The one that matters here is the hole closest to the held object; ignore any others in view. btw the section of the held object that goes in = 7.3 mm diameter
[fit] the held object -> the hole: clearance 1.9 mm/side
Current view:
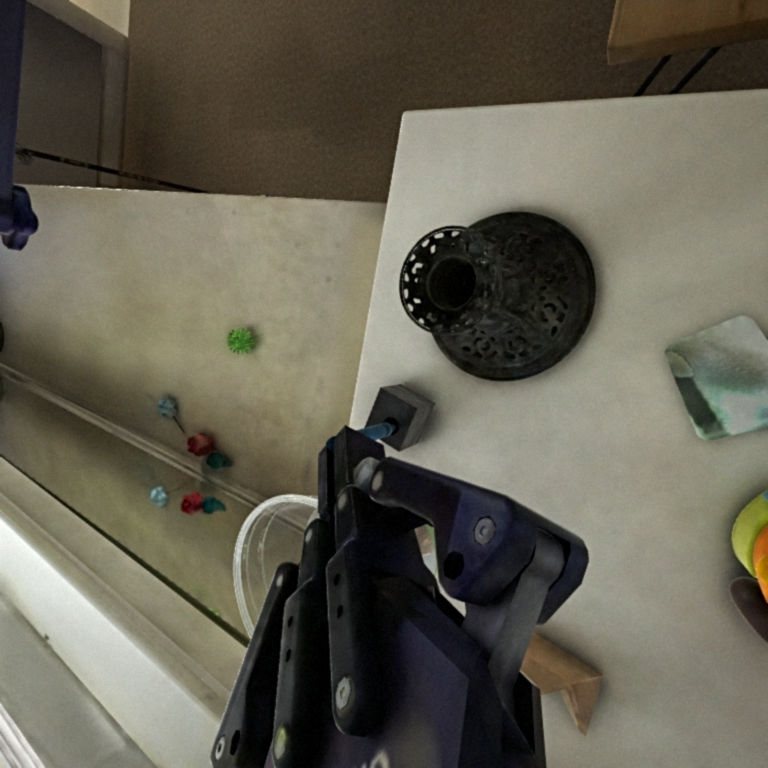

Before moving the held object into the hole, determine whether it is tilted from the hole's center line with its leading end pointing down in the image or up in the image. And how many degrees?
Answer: 0 deg
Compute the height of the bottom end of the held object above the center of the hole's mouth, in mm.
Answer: 0.5
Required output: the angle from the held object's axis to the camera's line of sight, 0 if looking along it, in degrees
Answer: 19
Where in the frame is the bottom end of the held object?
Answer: x=392, y=427
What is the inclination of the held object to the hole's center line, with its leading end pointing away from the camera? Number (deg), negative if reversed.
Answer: 11
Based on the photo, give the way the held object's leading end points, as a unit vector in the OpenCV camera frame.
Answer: [0.33, 0.00, 0.94]
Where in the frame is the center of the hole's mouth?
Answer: x=390, y=426
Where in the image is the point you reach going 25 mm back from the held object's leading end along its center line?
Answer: x=378, y=431
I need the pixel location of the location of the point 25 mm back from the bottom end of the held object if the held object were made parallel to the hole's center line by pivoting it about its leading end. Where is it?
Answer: x=370, y=434
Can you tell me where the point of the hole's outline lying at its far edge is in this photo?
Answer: x=383, y=428
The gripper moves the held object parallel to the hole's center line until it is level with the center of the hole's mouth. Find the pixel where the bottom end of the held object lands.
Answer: x=393, y=427
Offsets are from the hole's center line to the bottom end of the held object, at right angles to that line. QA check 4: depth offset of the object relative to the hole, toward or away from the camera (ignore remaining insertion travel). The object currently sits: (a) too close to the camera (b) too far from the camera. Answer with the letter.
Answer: a
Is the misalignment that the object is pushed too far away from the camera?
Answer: No
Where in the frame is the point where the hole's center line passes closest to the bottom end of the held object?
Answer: x=390, y=426
